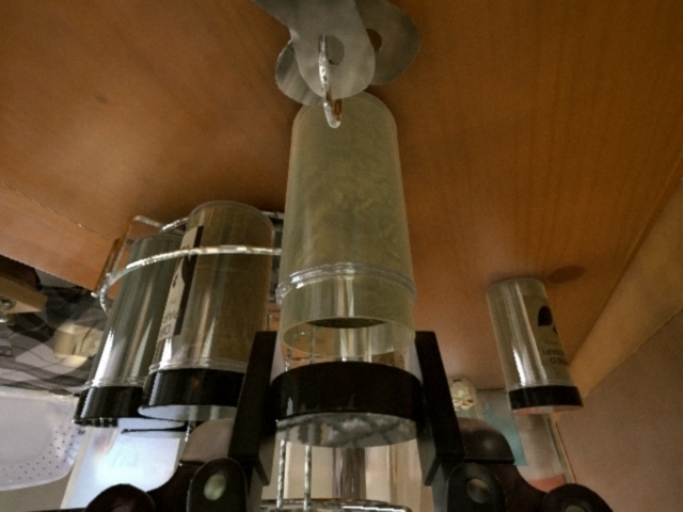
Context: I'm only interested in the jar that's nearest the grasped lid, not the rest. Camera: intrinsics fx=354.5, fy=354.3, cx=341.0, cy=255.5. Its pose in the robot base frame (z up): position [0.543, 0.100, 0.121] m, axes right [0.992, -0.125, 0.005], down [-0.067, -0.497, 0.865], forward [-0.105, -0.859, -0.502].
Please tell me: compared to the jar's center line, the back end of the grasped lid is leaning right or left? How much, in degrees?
0 degrees
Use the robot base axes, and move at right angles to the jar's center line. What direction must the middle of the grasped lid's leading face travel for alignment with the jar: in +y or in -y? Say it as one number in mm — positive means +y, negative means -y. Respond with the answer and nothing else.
9.6
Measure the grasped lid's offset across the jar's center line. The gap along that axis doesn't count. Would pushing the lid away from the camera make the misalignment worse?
Yes
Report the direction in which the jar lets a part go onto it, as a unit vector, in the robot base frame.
[0.00, 0.00, -1.00]
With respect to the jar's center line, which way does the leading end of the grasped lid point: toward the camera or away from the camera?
away
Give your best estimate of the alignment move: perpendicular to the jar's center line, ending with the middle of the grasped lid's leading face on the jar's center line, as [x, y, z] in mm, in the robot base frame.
[1.5, 9.6, 0.0]
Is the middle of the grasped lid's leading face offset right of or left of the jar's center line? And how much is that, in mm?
left, 0.4 mm
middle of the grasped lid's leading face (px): [346, 388]
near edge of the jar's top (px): [346, 315]
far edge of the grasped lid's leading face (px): [346, 409]
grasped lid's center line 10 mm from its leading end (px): [346, 424]
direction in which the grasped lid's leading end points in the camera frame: [0.00, -0.79, 0.62]
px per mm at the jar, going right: 3.4
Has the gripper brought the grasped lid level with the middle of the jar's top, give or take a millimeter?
no
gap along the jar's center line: 12.2 mm
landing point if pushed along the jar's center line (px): [345, 348]
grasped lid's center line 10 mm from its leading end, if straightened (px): [346, 425]
